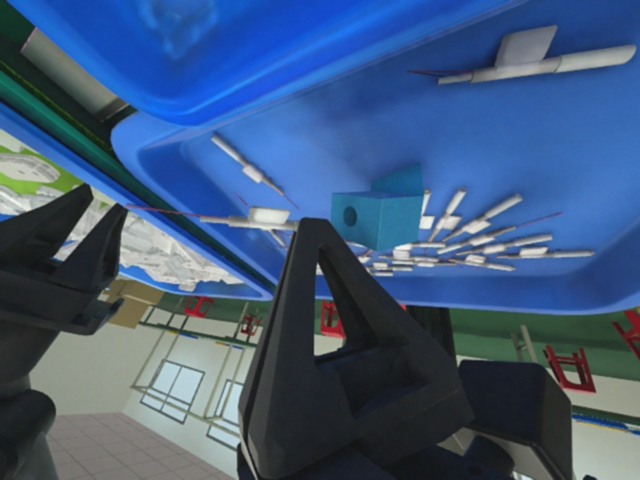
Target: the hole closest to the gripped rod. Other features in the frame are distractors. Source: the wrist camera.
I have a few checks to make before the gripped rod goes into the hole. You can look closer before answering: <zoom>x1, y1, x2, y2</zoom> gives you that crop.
<zoom>290, 160, 400, 270</zoom>
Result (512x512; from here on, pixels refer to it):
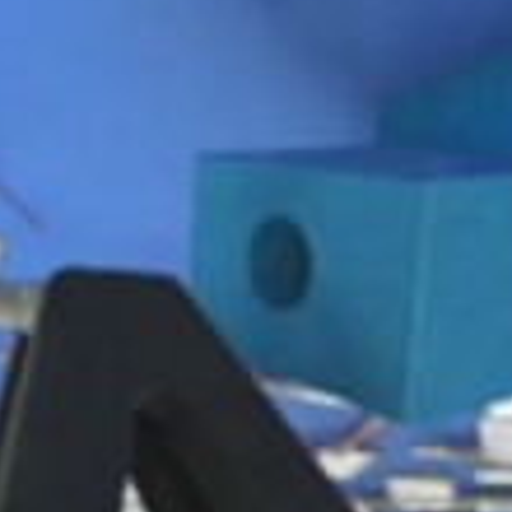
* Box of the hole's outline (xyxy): [247, 214, 312, 310]
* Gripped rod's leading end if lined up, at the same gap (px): [196, 273]
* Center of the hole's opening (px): [278, 262]
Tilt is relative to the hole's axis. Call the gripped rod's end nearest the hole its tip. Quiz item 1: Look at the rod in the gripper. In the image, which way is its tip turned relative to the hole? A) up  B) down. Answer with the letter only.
B
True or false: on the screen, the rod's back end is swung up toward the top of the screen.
True
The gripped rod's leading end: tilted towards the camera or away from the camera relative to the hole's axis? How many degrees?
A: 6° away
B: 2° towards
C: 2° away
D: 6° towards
D
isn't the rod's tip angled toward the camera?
yes
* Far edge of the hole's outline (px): [247, 267]
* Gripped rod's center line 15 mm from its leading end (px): [64, 307]
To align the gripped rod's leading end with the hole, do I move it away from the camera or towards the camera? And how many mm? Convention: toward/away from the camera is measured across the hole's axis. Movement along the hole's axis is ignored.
Towards, 2.1 mm
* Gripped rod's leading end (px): [190, 317]
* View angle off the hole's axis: 49°
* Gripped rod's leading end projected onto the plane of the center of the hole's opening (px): [271, 305]
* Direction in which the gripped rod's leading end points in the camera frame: [0.89, 0.04, 0.45]
